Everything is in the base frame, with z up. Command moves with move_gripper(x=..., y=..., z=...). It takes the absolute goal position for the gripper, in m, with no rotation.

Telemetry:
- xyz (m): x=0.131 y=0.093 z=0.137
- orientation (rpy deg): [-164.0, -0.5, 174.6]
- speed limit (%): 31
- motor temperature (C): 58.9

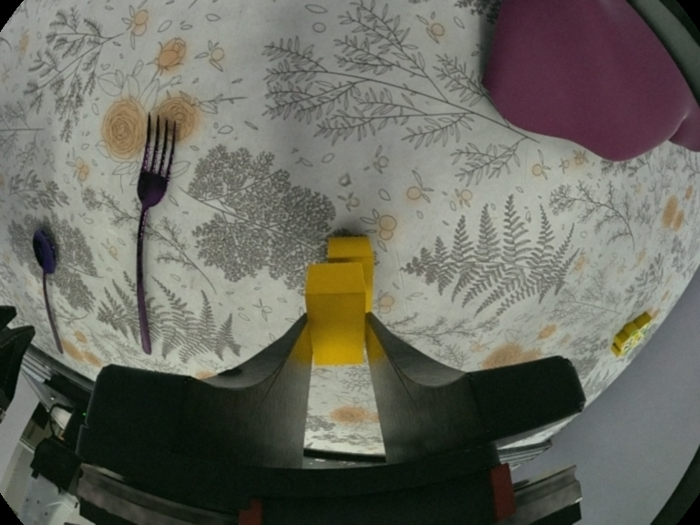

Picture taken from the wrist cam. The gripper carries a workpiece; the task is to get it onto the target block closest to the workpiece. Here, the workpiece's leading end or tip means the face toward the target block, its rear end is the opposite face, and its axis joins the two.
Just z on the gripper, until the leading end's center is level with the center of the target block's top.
move_gripper(x=0.131, y=0.093, z=0.126)
